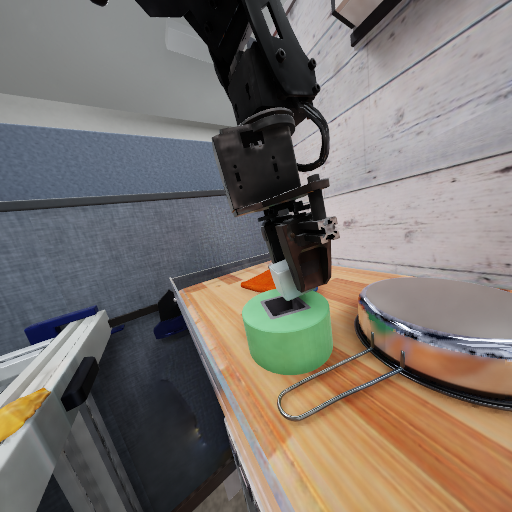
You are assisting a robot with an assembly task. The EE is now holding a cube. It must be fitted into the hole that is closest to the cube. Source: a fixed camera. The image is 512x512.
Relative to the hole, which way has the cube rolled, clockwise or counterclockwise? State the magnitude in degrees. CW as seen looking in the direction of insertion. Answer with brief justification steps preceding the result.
Across its lower end, its midline runs from (281, 295) to (309, 283)
Matched to the hole, that would run from (281, 296) to (308, 283)
So it's rolled about 2° clockwise
Final answer: clockwise, 2 deg

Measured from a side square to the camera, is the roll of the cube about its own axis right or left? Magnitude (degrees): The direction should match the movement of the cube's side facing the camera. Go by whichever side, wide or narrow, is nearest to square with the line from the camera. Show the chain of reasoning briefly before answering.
Across its lower end, its midline runs from (281, 295) to (309, 283)
Square to the camera, that would run from (280, 293) to (310, 285)
So it's rolled about 17° right
Final answer: right, 17 deg

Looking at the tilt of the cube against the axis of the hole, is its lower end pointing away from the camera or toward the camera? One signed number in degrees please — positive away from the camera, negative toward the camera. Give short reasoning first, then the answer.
If it were straight, the cube would be seen about 66° from end-on
It's seen about 62° from end-on
Its upper end leans 66 - 62 = 4° toward the camera, so its lower end points away from the camera
Final answer: 4

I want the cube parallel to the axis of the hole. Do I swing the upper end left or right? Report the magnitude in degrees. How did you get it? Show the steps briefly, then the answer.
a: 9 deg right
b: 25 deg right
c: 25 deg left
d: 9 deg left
Lower end at (295, 289)
20 mm back along its center line: (288, 267)
If it were straight, that would be at (292, 265)
The difference has a component of 4.2 px left
At about 1.31 px/mm, that's 4.2 / 1.31 = 3.2 mm
Its upper end leans asin(3.2 / 20) = 9° that way, so its lower end points right
Final answer: a

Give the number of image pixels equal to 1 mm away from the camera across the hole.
0.6

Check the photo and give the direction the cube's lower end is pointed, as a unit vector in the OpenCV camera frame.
[0.33, 0.92, 0.23]

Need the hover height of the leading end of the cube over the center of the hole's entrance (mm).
10.6 mm

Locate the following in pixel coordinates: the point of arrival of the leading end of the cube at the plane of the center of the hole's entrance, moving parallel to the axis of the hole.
(296, 301)

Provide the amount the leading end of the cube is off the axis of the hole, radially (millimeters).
11.3 mm
